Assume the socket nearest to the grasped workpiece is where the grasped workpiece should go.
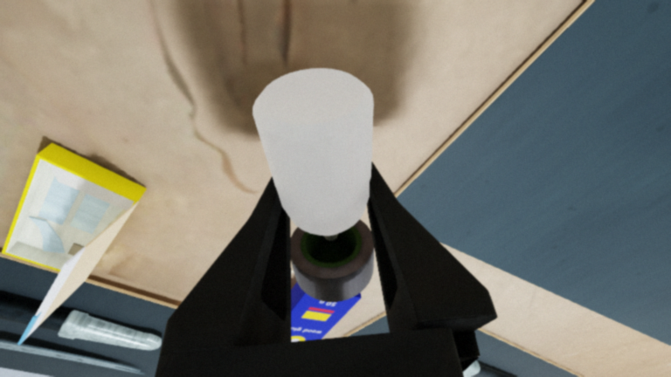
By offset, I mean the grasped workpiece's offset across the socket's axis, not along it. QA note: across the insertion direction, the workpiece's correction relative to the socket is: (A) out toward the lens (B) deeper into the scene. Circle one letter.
A
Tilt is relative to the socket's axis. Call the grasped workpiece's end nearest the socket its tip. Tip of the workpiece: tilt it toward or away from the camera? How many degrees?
Toward, 7°
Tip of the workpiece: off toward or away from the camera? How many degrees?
Away, 7°
